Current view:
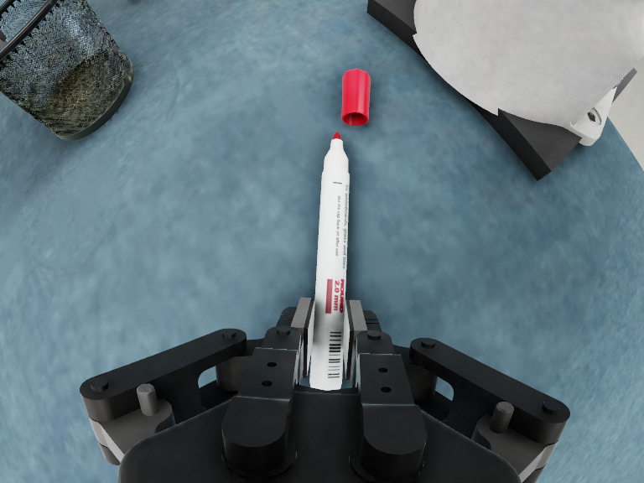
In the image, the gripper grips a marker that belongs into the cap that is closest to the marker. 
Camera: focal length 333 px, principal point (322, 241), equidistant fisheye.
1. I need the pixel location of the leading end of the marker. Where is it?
(337, 132)
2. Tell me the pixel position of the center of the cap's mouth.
(355, 119)
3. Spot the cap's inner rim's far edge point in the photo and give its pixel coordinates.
(354, 125)
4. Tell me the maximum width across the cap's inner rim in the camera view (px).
24
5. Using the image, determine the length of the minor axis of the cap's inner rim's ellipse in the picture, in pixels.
13
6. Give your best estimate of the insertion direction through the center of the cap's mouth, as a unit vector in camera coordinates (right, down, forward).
[0.07, -0.98, 0.21]
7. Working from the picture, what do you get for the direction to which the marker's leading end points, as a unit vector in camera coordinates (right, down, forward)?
[0.05, -0.97, 0.23]
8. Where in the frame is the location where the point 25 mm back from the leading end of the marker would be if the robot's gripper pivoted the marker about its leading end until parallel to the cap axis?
(334, 172)
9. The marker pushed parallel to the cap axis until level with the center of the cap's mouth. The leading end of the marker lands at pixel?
(338, 120)
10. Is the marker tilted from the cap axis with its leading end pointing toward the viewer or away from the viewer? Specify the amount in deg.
1 degree away
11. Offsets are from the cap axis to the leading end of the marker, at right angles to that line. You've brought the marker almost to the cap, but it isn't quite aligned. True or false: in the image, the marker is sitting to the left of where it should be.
True
